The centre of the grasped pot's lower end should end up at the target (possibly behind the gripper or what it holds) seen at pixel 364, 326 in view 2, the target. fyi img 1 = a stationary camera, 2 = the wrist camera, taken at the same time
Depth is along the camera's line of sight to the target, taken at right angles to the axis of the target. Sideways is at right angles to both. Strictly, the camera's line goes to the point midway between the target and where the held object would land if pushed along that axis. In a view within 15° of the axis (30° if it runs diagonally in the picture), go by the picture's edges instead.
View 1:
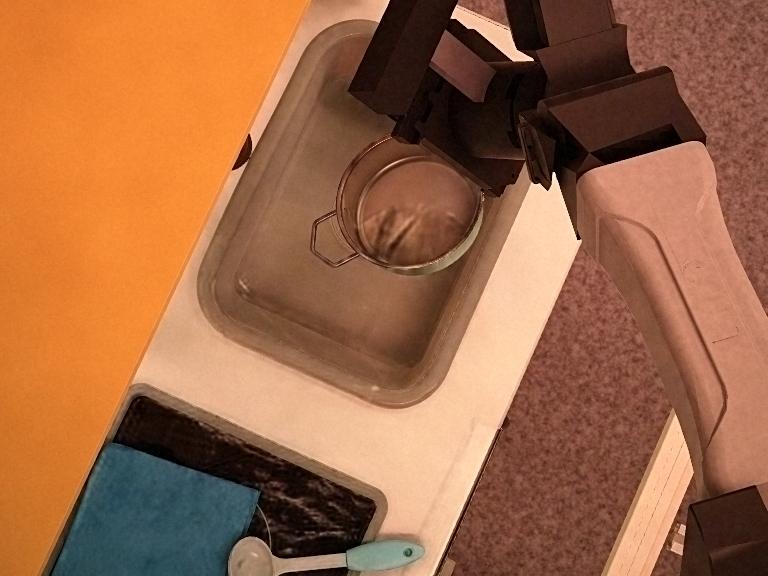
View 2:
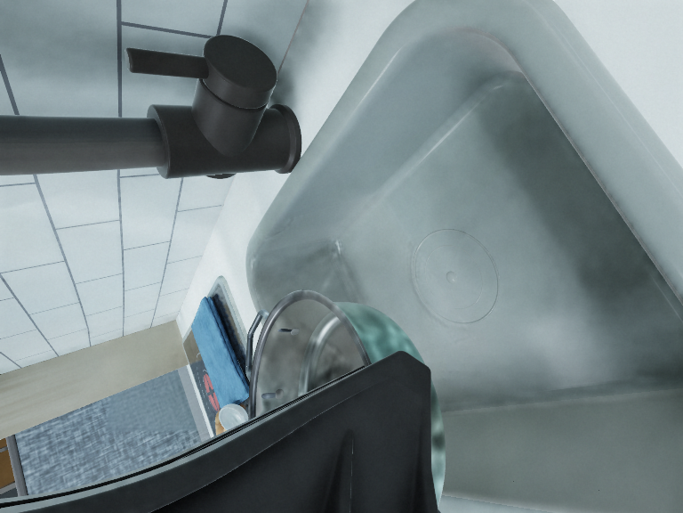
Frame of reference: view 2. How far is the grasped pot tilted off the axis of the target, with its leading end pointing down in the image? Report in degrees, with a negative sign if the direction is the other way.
18.0
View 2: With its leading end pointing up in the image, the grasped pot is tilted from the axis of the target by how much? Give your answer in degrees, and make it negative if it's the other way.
-18.0
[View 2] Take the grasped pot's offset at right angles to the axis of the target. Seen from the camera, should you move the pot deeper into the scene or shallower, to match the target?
Deeper
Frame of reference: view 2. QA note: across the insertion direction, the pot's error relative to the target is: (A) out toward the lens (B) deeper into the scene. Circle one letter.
A
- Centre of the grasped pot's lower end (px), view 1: (418, 215)
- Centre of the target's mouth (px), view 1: (372, 208)
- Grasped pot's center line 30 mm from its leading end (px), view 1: (408, 198)
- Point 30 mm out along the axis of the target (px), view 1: (373, 200)
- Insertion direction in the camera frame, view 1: [-0.01, 0.12, 0.99]
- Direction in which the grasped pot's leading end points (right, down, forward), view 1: [0.25, 0.32, 0.91]
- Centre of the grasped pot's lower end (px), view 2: (362, 413)
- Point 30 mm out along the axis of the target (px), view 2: (313, 350)
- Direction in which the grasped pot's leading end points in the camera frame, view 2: [0.82, 0.11, 0.57]
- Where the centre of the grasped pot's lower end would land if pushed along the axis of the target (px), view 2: (400, 388)
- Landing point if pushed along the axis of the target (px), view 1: (417, 220)
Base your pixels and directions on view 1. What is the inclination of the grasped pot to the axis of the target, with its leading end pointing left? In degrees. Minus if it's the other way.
-14.9
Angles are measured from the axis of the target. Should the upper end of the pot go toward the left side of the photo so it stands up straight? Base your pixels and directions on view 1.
No
